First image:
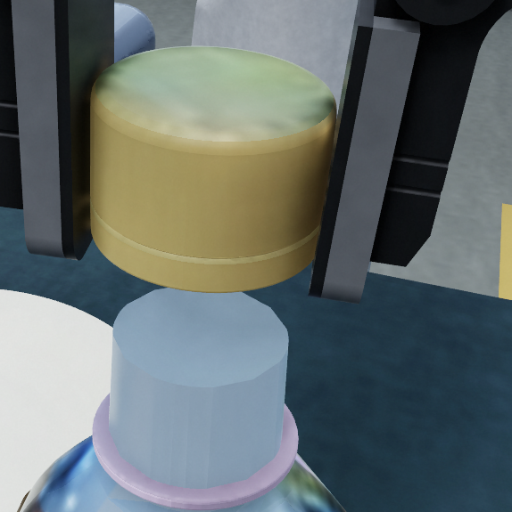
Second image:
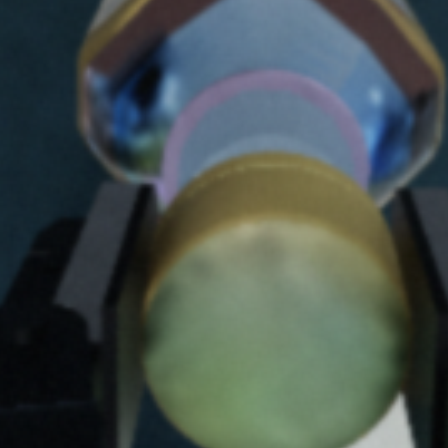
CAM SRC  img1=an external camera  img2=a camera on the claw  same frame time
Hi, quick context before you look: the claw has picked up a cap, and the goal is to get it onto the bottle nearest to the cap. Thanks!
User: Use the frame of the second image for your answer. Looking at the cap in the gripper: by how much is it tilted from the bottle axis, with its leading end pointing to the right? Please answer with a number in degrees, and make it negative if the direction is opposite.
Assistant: 1
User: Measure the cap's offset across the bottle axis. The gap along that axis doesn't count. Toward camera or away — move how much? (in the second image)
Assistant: 2 mm away from the camera.
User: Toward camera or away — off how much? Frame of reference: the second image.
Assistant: 2 mm toward the camera.
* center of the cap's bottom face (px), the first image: (205, 229)
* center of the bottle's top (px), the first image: (200, 332)
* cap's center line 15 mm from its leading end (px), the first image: (212, 130)
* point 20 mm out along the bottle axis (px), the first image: (208, 217)
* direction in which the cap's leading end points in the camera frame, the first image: [-0.05, 0.81, 0.59]
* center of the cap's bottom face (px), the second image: (272, 266)
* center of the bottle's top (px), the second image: (269, 221)
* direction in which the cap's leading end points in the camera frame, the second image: [0.00, -0.19, 0.98]
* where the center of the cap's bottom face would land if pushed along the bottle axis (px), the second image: (269, 208)
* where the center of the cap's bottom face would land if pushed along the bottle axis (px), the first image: (198, 339)
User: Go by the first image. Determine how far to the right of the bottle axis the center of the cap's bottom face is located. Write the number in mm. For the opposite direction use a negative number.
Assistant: 0
